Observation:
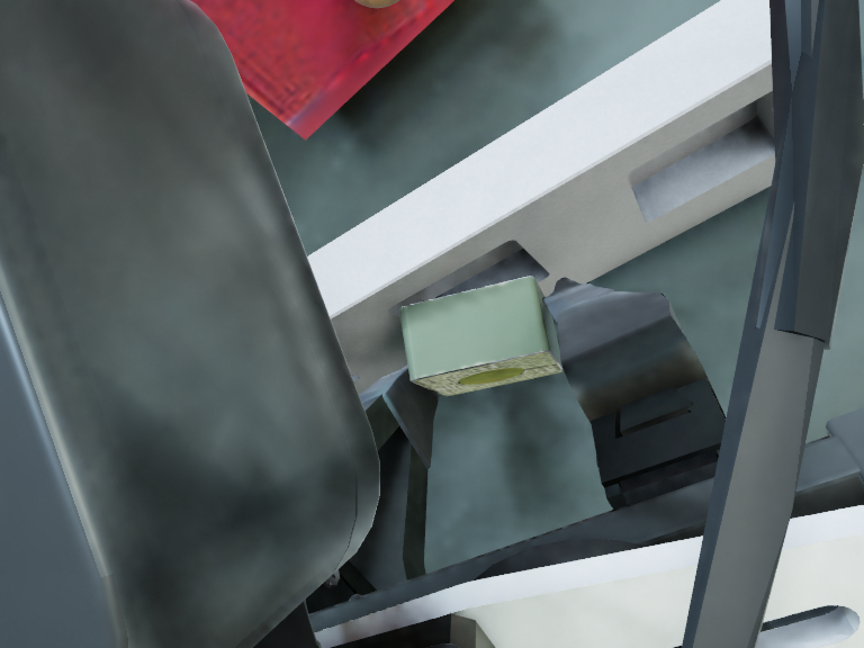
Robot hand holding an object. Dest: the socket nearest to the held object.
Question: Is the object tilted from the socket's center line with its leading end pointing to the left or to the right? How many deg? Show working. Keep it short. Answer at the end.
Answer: Leading end at (478, 307)
20 mm back along its center line: (491, 374)
If it were straight, that would be at (506, 368)
The difference has a component of 16.2 px to the left
At about 3.57 px/mm, that's 16.2 / 3.57 = 4.5 mm
Its rear end leans asin(4.5 / 20) = 13° that way, so its leading end points to the right
=> 13° right

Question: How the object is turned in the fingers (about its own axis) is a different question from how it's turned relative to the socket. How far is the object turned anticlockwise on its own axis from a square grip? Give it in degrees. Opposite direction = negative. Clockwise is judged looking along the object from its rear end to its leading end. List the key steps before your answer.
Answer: Across its leading end, its midline runs from (417, 321) to (543, 292)
Square in the fingers, that would run from (420, 323) to (541, 289)
So it's rolled about 7° clockwise
=> -7

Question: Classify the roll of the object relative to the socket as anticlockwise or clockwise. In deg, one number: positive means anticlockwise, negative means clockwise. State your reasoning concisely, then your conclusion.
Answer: Across its leading end, its midline runs from (417, 321) to (543, 292)
Matched to the socket, that would run from (420, 323) to (541, 289)
So it's rolled about 8° clockwise
=> -8

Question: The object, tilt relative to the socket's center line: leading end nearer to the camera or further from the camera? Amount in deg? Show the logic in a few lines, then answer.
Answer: If it were straight, the object would be seen about 71° from end-on
It's seen about 74° from end-on
Its rear end leans 74 - 71 = 3° further from the camera, so its leading end points nearer to the camera
=> 3° nearer
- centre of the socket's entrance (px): (473, 292)
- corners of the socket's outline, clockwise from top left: (384, 310), (513, 237), (551, 275), (440, 335)
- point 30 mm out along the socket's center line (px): (514, 384)
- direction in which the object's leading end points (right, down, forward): [-0.16, -0.95, 0.26]
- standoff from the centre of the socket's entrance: 5.0 mm
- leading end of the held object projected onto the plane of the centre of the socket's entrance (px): (472, 292)
